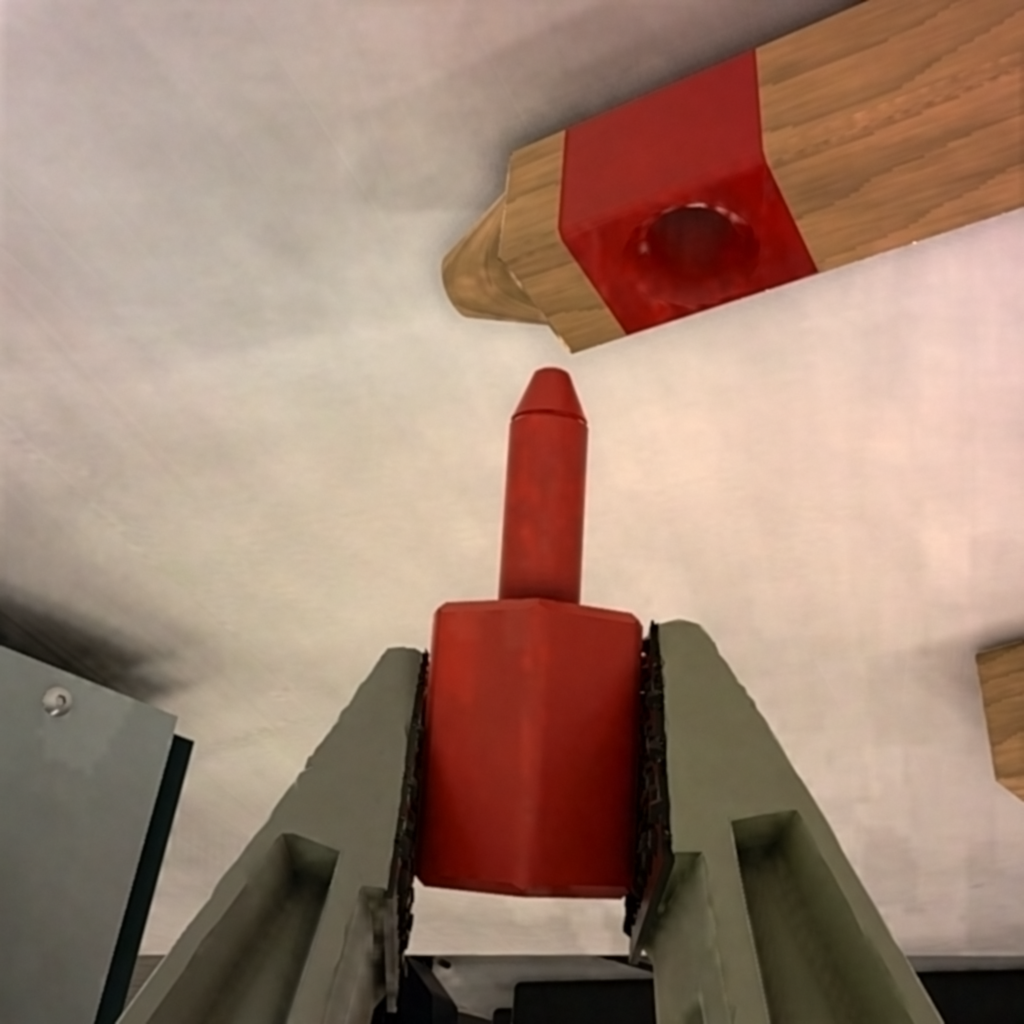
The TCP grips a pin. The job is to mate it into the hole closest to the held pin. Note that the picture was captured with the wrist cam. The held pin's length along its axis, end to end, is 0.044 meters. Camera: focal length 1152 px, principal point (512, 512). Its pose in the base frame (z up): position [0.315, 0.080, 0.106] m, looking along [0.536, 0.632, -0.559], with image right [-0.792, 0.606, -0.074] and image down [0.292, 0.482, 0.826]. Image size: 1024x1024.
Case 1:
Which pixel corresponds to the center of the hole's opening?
(691, 256)
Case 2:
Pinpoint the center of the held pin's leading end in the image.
(551, 371)
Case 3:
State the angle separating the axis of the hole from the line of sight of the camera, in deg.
43 degrees
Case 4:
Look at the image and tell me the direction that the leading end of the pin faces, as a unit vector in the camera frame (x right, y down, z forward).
[0.06, -0.97, 0.25]
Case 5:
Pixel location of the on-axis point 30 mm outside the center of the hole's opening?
(696, 521)
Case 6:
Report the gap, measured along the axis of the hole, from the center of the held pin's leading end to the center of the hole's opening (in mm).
14 mm
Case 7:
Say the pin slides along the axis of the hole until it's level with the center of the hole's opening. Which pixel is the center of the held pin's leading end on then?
(559, 263)
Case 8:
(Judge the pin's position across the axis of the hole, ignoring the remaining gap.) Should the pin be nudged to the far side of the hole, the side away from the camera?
No
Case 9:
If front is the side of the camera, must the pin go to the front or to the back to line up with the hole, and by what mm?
To the front, 1 mm.
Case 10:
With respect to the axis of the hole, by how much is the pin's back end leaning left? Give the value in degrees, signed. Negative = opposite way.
1
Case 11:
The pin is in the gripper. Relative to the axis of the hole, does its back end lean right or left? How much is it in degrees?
Left, 1 degree
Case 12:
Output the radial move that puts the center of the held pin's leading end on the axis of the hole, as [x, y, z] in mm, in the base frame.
[-10.8, 6.1, 0.0]
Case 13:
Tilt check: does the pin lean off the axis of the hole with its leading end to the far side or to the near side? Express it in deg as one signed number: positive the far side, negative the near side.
-20
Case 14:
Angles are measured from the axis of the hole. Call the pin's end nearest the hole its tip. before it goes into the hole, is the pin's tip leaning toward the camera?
yes
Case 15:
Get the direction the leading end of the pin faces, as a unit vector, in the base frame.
[-0.20, -0.27, -0.94]
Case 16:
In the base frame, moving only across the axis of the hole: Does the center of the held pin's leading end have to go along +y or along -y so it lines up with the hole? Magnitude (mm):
+y, 6 mm
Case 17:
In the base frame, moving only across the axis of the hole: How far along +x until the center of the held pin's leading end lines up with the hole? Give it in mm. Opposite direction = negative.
-11
